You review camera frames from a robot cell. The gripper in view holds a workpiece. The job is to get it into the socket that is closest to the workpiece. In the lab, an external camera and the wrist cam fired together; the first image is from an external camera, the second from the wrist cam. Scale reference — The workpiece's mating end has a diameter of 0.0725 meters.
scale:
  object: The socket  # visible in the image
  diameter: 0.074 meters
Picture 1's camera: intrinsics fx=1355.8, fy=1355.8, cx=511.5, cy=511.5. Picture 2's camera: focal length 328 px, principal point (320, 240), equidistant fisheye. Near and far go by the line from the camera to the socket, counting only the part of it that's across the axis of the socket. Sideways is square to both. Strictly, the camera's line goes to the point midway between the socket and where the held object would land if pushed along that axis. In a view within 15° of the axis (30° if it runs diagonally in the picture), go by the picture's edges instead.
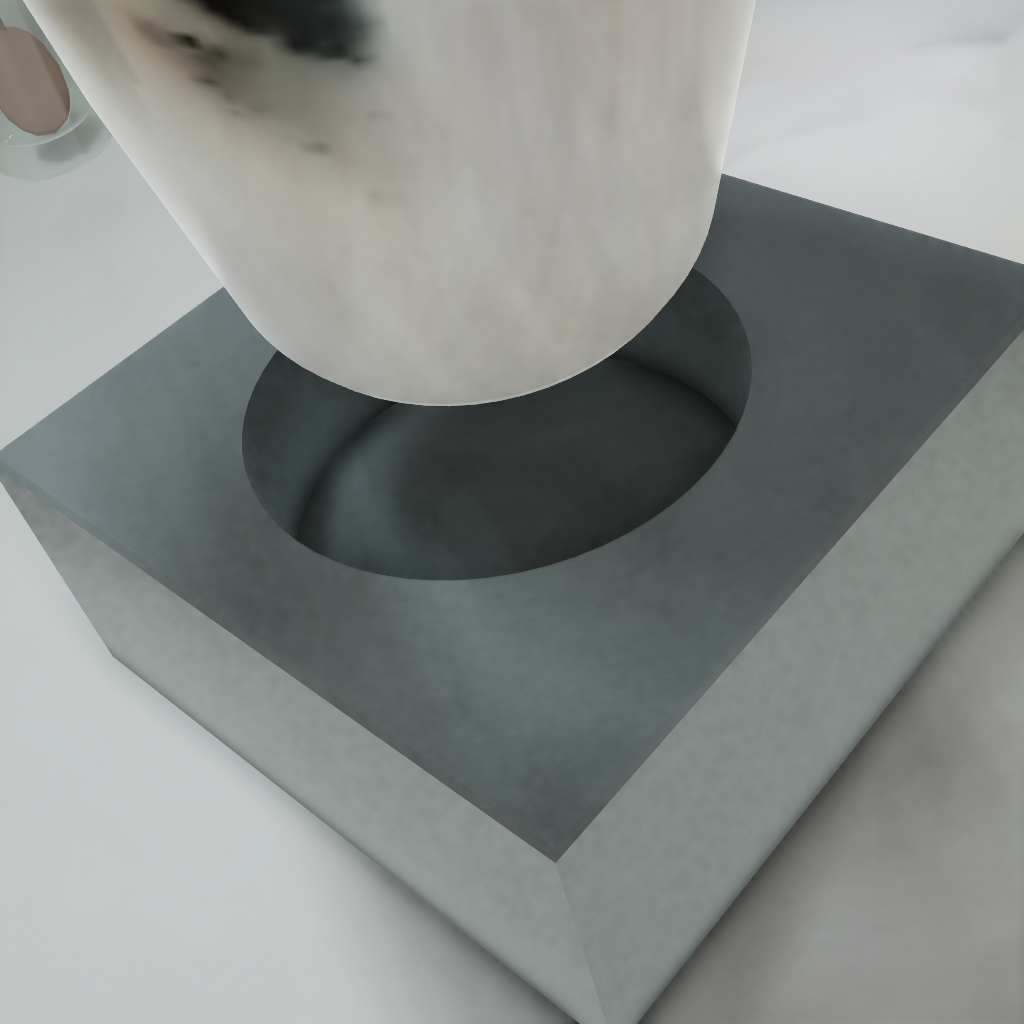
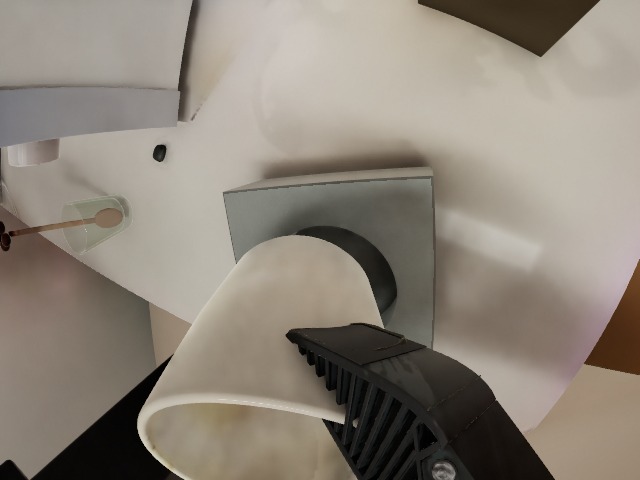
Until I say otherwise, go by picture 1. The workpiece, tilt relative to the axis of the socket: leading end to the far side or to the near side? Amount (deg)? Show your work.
If it were straight, the workpiece would be seen about 58° from end-on
It's seen about 40° from end-on
Its back end leans 58 - 40 = 18° to the near side, so its leading end points to the far side
Answer: 18° to the far side
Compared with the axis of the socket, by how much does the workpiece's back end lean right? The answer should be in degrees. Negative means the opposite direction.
+1
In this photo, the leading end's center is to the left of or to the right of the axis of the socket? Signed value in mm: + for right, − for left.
+2.7
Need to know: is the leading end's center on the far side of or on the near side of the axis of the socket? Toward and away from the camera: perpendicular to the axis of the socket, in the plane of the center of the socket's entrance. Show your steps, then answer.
Picture 1: leading end at (467, 208), socket at (490, 383)
Picture 2: leading end at (300, 294), socket at (329, 291)
Let g be the gap along the axis, d the offset away from picture 1's camera, and s the offset to the right in picture 1
s ≈ 2.7 mm
In picture 1 it looks 24.0 mm out along the axis: 0.77 g + 0.64 d - 0.01 s = 24.0
In picture 2 it looks -10.8 mm across the axis (right is positive): -1.0 d + 0.05 s = -10.8
Solving: g = 22.1 mm, d = 10.9 mm
Answer: Far side
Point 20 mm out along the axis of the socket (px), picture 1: (462, 271)
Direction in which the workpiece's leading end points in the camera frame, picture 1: [0.11, 0.45, 0.89]
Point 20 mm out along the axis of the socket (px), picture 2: (317, 308)
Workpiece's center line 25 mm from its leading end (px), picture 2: (294, 328)
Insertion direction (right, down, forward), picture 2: [0.31, -0.30, 0.90]
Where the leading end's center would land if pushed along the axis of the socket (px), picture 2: (315, 275)
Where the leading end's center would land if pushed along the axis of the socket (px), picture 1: (497, 333)
